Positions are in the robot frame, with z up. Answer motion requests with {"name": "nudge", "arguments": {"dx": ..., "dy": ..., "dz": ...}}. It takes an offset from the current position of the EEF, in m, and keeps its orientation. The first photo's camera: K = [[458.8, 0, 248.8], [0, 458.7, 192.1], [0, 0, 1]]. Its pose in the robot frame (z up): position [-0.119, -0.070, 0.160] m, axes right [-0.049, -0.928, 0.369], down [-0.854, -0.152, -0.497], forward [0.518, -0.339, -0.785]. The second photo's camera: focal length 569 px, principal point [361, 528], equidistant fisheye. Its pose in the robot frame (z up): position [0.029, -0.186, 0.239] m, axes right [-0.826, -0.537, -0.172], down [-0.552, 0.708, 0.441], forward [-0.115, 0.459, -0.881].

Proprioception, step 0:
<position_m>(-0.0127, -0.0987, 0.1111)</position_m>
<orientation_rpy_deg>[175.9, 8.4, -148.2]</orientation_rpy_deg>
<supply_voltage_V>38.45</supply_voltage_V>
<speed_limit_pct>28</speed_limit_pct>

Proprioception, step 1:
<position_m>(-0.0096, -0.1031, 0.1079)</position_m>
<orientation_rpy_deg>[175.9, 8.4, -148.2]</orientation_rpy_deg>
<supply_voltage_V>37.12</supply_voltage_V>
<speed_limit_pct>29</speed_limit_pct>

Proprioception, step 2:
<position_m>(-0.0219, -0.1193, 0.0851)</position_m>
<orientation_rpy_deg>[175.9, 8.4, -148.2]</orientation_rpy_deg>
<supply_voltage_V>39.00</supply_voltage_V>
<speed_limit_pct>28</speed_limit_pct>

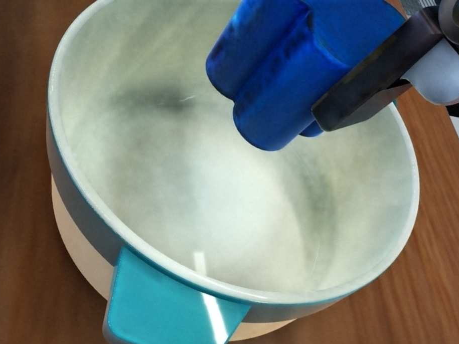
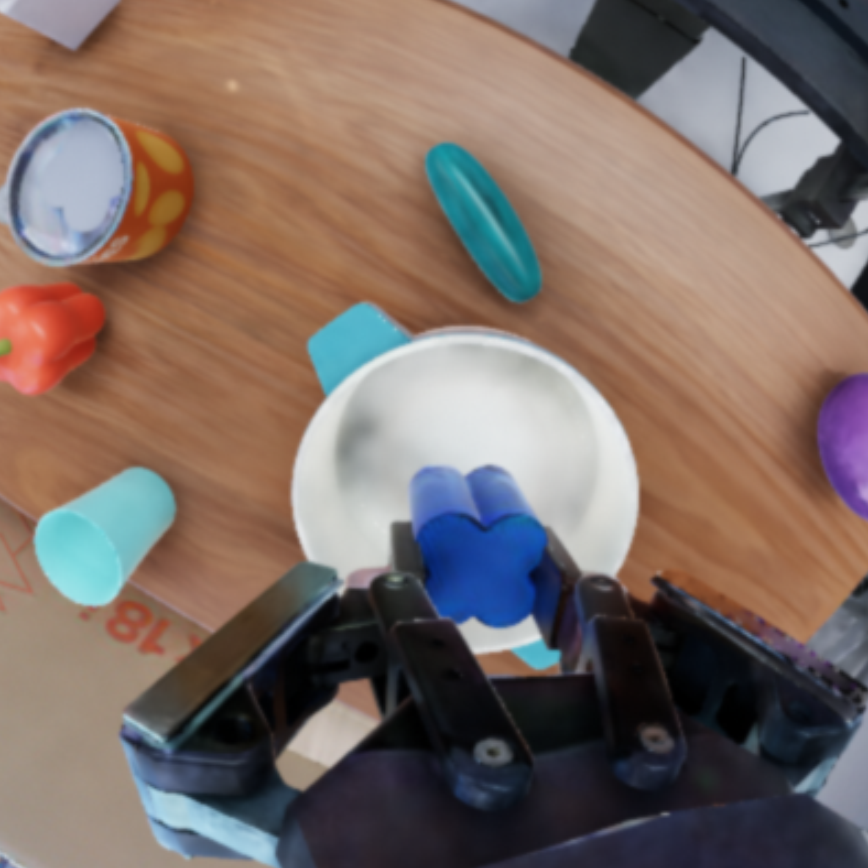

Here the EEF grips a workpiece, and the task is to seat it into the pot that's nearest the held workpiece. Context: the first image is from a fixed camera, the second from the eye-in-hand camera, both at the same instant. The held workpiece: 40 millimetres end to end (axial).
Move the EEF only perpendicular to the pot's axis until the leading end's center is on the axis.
{"name": "nudge", "arguments": {"dx": -0.0027, "dy": 0.0013, "dz": 0.0000}}
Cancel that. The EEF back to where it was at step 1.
{"name": "nudge", "arguments": {"dx": 0.0123, "dy": 0.0162, "dz": 0.0228}}
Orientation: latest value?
[175.9, 8.4, -148.2]
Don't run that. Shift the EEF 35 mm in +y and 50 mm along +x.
{"name": "nudge", "arguments": {"dx": 0.0500, "dy": 0.0350, "dz": 0.0000}}
